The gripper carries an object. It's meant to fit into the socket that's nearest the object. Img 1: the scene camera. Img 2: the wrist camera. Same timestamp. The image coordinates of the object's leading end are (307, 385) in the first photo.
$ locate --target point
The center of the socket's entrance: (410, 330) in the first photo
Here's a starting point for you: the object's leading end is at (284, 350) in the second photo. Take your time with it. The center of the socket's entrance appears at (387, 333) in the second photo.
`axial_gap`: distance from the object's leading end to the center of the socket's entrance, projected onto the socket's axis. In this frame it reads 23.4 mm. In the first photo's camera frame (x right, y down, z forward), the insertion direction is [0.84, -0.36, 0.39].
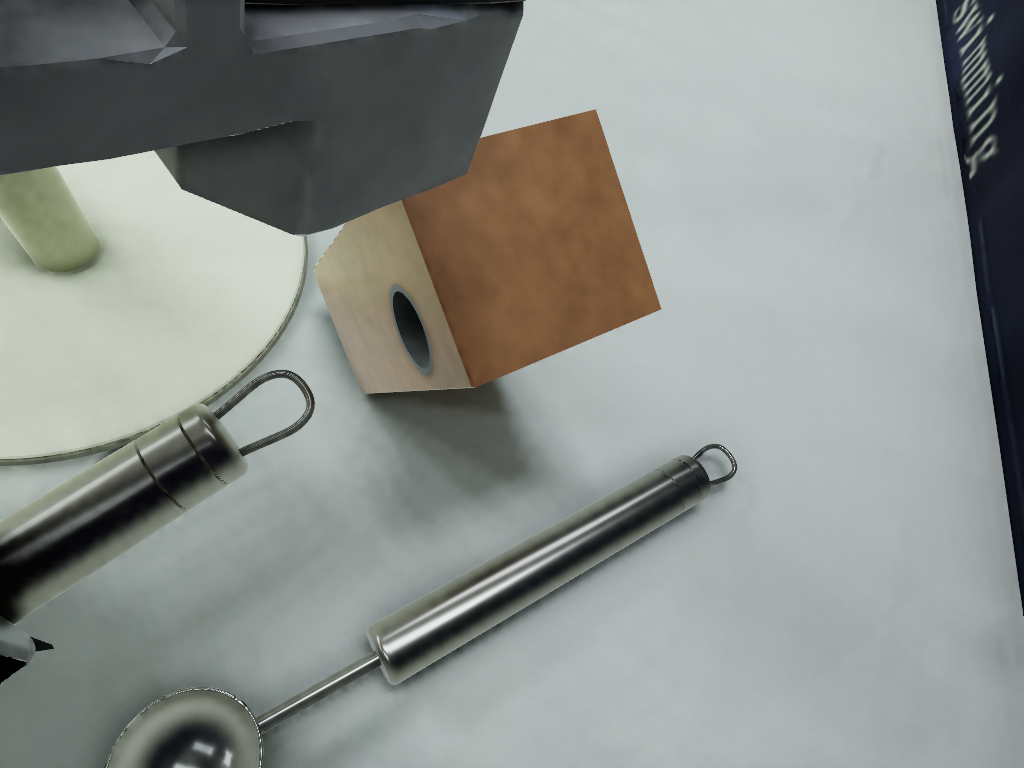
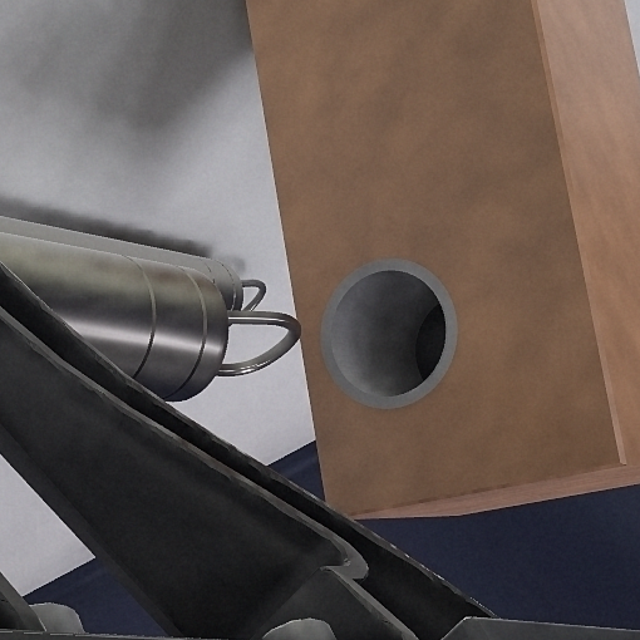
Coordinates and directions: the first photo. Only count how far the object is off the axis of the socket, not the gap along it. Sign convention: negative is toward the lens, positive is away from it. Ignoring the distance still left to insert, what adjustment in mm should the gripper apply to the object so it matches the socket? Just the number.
3

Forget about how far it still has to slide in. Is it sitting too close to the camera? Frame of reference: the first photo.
Yes

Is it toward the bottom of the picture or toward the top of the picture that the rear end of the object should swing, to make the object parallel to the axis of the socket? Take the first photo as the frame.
Up

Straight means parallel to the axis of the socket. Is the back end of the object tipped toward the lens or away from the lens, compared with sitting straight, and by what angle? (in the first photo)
Away from the lens, 4°
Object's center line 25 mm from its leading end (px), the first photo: (183, 463)
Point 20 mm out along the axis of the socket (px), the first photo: (316, 364)
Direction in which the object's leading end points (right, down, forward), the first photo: [0.78, -0.55, 0.29]
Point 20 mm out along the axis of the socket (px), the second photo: (314, 319)
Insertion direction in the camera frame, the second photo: [0.55, 0.06, 0.83]
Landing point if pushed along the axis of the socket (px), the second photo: (371, 363)
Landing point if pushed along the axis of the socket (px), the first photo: (420, 342)
